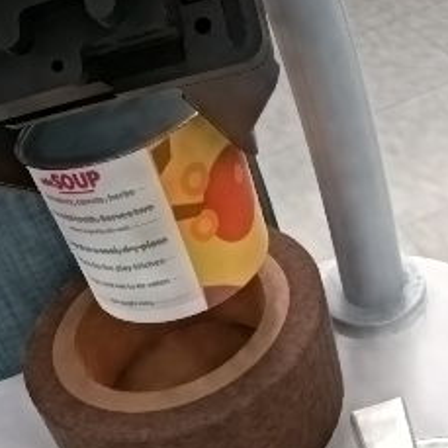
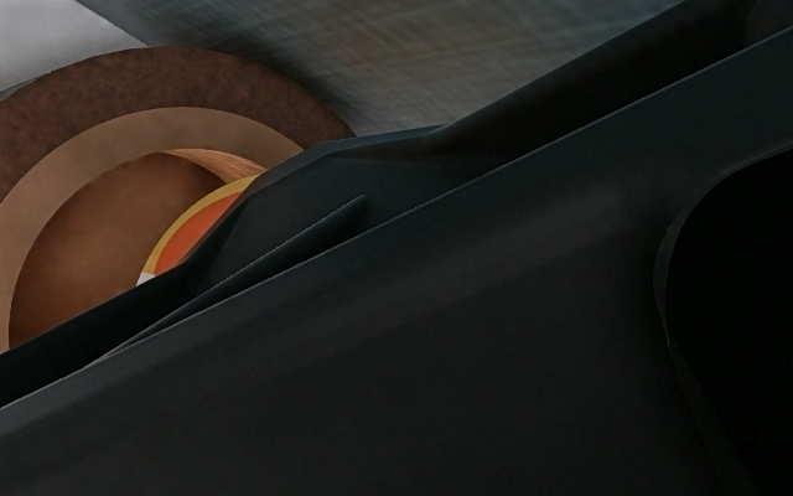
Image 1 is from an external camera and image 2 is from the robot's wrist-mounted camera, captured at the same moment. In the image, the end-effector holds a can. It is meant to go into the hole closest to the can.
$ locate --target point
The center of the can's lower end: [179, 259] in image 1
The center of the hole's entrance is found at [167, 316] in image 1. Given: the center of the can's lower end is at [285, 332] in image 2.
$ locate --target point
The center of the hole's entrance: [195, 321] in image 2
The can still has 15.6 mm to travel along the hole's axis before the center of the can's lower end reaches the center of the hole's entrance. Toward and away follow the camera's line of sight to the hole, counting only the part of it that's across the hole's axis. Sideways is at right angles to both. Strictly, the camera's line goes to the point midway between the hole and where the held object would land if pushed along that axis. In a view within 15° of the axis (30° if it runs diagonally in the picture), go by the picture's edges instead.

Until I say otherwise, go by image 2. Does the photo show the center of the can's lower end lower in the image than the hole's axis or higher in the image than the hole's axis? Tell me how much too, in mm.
4.5 mm higher

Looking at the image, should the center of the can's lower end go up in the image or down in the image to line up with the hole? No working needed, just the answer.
Down

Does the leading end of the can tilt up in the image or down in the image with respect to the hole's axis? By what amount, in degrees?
1 deg down

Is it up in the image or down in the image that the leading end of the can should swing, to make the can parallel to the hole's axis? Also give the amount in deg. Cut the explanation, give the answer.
1 deg up

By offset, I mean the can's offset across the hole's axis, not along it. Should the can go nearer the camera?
Yes

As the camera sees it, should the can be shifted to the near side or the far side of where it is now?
the near side
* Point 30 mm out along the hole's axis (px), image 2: [264, 352]
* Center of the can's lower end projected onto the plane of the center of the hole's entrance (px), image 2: [249, 318]
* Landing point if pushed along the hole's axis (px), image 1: [193, 296]
